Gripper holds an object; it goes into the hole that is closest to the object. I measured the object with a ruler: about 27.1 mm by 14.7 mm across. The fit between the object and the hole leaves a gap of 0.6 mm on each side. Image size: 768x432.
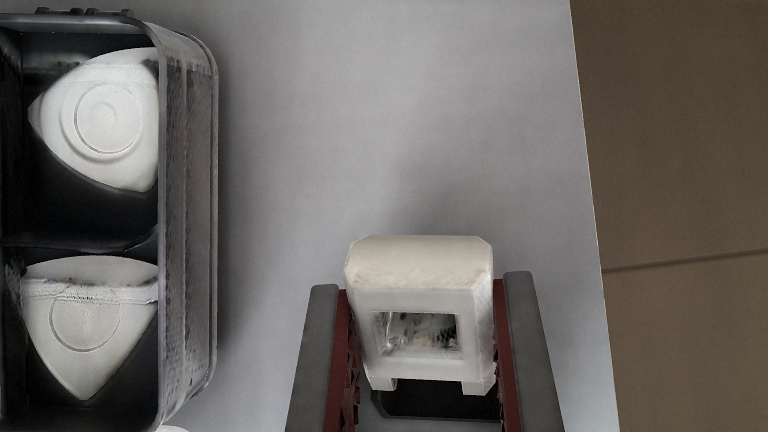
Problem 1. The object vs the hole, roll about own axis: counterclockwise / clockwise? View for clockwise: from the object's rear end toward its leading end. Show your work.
Across its leading end, its midline runs from (371,372) to (495,378)
Matched to the hole, that would run from (370,377) to (495,372)
So it's rolled about 6° clockwise
Answer: Clockwise
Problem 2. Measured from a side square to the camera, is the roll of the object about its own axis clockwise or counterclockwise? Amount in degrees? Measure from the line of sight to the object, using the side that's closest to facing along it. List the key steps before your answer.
Across its leading end, its midline runs from (371,372) to (495,378)
Square to the camera, that would run from (370,383) to (494,366)
So it's rolled about 13° clockwise
Answer: 13° clockwise
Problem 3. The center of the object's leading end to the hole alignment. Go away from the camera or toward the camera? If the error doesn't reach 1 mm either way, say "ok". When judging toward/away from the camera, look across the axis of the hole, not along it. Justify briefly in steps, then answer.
Leading end at (432,375), hole at (445,388)
Gap along the axis ≈ 4.3 mm
Pushed straight in, it lands at (431,389)
Its miss has a component of 1.6 px toward the camera
Scale that way ≈ 3.55 px/mm
Offset = 1.6 / 3.55 = 0.5 mm
Answer: ok
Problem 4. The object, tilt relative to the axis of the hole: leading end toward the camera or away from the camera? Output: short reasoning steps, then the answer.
If it were straight, the object would be seen about 43° from end-on
It's seen about 39° from end-on
Its rear end leans 43 - 39 = 4° toward the camera, so its leading end points away from the camera
Answer: Away
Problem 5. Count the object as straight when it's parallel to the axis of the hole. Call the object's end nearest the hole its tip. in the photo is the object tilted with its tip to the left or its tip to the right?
right
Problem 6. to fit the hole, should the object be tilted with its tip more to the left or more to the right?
left
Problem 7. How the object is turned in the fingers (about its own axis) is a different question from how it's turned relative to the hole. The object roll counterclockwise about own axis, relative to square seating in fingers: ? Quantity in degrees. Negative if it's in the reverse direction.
-7
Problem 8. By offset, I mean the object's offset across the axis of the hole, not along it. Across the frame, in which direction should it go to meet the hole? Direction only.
right
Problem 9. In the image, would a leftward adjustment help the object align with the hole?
No
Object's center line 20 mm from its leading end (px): (422,309)
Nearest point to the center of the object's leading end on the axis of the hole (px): (445,374)
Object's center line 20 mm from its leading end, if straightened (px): (434,303)
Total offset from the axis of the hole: 2.9 mm
